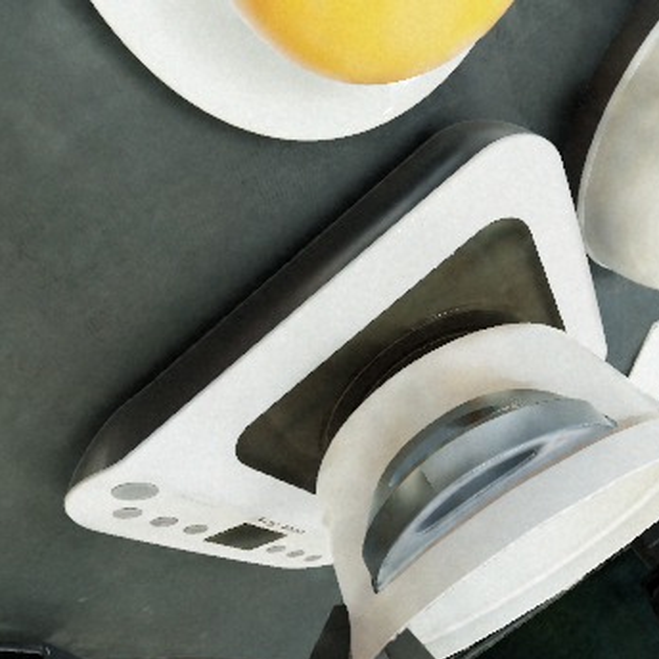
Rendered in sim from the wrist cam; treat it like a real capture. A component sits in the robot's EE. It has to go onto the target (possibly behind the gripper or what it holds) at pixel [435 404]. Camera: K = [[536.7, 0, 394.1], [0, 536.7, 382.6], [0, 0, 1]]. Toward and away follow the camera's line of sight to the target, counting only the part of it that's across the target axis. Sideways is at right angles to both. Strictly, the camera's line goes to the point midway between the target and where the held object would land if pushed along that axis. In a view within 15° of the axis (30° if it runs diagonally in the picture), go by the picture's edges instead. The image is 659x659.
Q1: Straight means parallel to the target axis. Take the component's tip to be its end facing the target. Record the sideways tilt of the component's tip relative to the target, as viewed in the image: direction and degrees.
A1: Right, 2°
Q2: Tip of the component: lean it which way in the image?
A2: Left
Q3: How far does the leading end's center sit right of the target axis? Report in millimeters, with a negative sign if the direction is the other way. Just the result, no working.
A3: -1.7
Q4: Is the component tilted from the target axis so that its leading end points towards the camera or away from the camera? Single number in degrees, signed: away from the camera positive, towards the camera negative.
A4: -3
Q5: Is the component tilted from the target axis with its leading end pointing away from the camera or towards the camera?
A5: towards
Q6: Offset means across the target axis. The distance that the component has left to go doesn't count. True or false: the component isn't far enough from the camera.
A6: True
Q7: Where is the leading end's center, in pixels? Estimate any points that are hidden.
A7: (445, 424)
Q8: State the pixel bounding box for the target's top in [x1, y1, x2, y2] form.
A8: [118, 97, 614, 552]
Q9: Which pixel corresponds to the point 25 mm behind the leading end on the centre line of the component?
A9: (484, 482)
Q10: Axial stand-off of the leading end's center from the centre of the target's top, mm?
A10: 12.6 mm
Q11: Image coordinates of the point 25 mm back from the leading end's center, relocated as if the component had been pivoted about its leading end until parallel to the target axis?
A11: (486, 479)
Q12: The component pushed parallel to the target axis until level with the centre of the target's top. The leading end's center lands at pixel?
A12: (426, 400)
